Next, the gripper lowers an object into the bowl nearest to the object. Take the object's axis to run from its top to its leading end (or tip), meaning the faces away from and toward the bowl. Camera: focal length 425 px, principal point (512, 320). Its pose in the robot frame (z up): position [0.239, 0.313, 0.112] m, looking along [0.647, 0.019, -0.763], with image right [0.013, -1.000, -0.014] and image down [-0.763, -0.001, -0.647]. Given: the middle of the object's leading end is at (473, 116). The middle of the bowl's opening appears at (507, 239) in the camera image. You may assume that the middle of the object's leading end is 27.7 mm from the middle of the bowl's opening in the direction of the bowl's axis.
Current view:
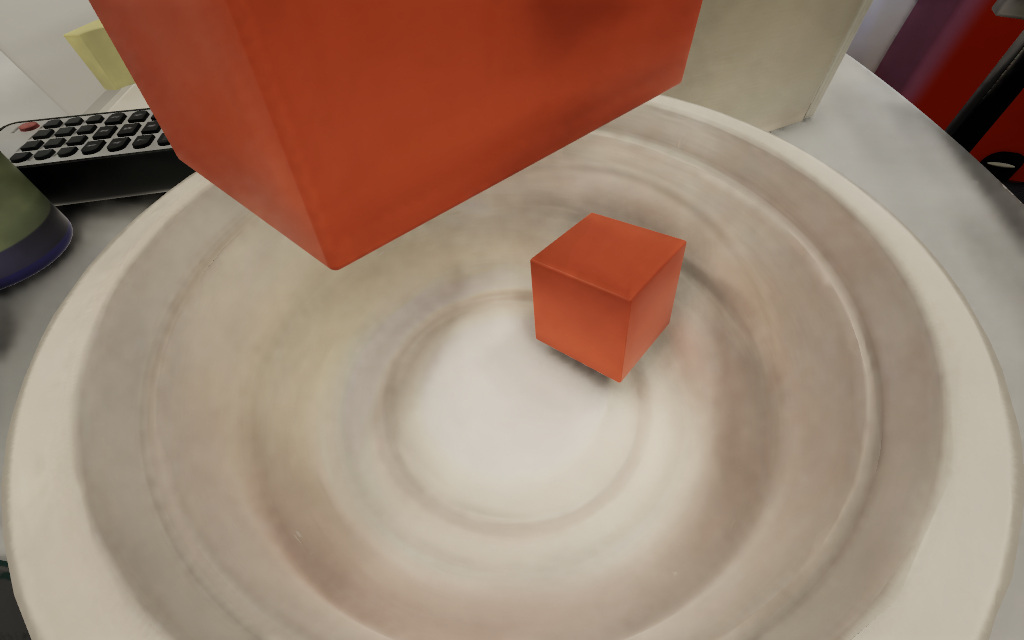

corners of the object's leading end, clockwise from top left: (178, 162), (530, 50), (682, 84), (335, 276)
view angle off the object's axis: 70°
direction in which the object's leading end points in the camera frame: [0.00, 0.70, 0.71]
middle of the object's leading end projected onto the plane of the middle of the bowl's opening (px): (486, 274)

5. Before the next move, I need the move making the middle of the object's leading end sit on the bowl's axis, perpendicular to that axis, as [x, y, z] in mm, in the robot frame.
[9.8, -3.5, 0.0]

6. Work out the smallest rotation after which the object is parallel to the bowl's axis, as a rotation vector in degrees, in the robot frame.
[-1, -4, 0]

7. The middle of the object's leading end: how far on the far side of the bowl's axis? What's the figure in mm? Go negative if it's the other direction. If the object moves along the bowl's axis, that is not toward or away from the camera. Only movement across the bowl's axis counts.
-9

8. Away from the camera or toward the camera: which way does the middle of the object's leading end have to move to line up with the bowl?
away

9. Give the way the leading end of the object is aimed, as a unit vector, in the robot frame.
[-0.08, 0.02, -1.00]

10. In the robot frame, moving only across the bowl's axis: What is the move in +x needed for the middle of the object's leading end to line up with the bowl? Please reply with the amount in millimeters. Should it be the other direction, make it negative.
10

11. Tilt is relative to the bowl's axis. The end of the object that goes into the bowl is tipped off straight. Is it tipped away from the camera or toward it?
toward

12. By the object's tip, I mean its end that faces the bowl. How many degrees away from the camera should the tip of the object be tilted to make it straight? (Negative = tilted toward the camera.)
4°

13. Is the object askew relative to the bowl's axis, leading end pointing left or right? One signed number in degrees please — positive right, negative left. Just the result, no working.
-1
